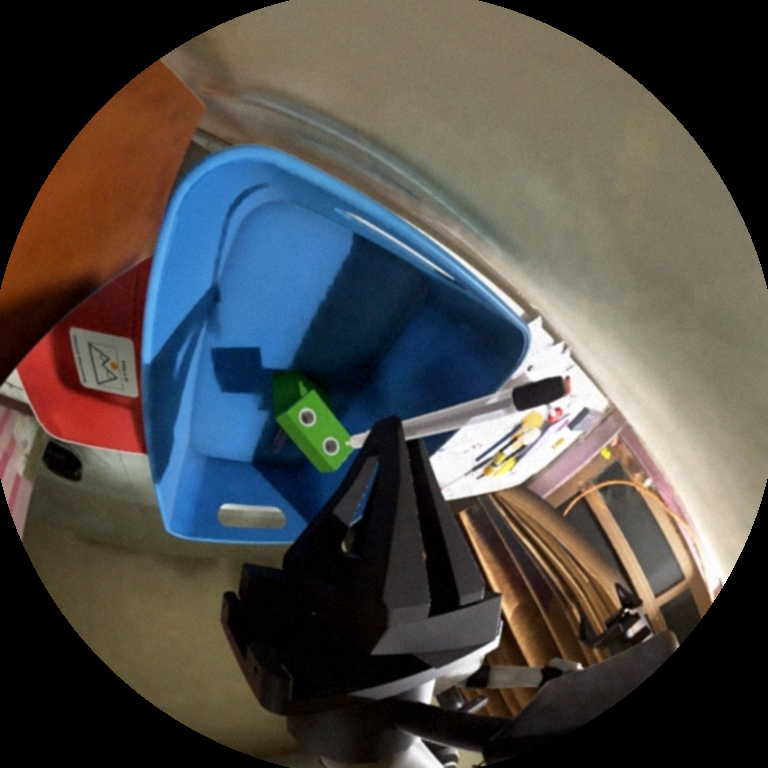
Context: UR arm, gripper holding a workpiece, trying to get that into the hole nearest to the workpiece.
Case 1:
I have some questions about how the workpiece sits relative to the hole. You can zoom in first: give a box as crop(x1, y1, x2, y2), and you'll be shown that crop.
crop(280, 380, 380, 480)
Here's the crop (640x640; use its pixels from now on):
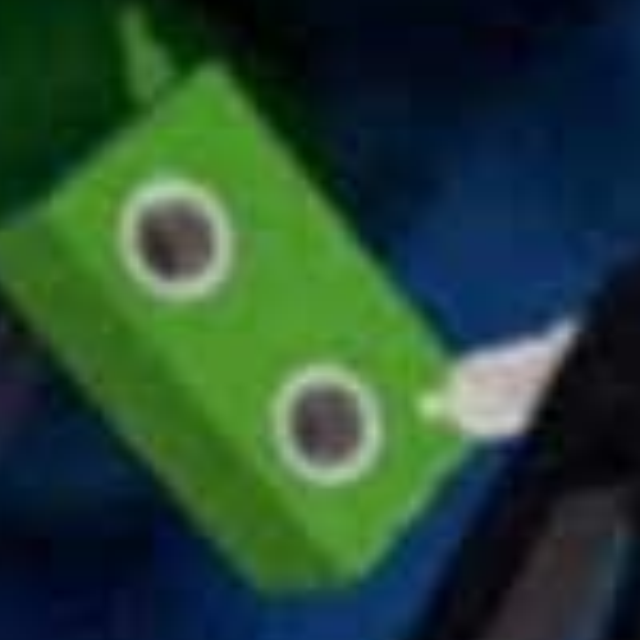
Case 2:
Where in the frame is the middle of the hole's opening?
(327, 424)
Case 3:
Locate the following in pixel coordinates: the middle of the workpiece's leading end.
(425, 408)
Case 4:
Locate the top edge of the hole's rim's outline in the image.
(316, 379)
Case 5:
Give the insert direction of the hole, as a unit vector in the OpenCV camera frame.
[-0.65, 0.30, 0.70]
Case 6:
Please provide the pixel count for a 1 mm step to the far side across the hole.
8.7
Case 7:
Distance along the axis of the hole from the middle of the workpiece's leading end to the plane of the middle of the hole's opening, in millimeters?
21 mm
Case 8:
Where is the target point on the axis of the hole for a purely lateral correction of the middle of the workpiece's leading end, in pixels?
(445, 396)
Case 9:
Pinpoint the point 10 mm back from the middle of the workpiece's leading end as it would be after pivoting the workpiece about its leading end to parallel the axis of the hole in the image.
(490, 392)
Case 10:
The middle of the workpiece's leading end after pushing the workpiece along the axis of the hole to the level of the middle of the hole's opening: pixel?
(308, 434)
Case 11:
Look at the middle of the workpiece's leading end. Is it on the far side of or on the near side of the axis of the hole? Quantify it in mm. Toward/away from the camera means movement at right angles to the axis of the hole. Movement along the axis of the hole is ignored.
Near side, 2 mm
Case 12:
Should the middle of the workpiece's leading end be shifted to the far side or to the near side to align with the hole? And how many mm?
Far side, 2 mm
